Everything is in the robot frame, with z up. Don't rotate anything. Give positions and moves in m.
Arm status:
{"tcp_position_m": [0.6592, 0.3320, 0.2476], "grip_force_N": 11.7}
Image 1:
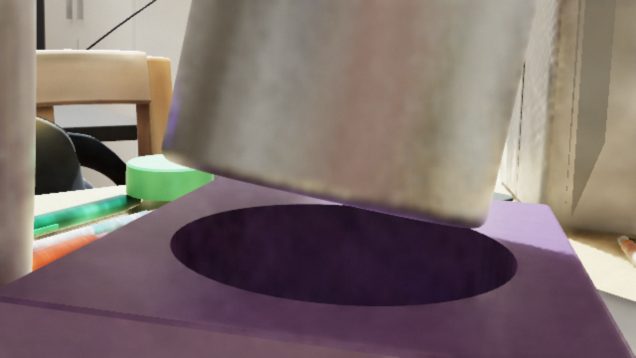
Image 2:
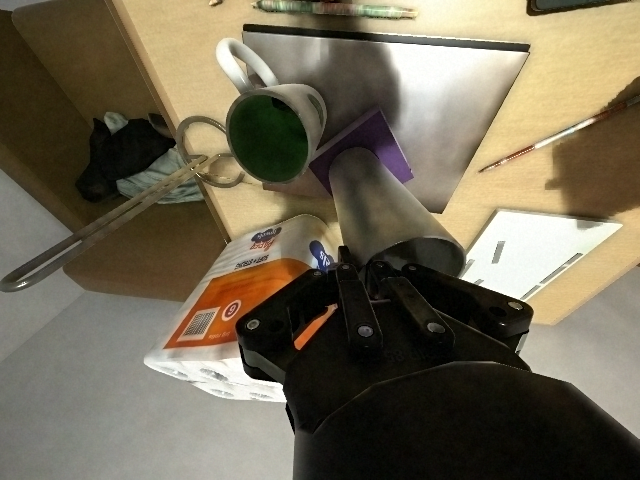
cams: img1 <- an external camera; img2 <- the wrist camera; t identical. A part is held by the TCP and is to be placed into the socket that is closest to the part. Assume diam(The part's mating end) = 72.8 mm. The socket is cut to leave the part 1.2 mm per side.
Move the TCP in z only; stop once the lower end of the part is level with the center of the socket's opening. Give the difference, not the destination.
[0.0000, 0.0000, -0.0105]
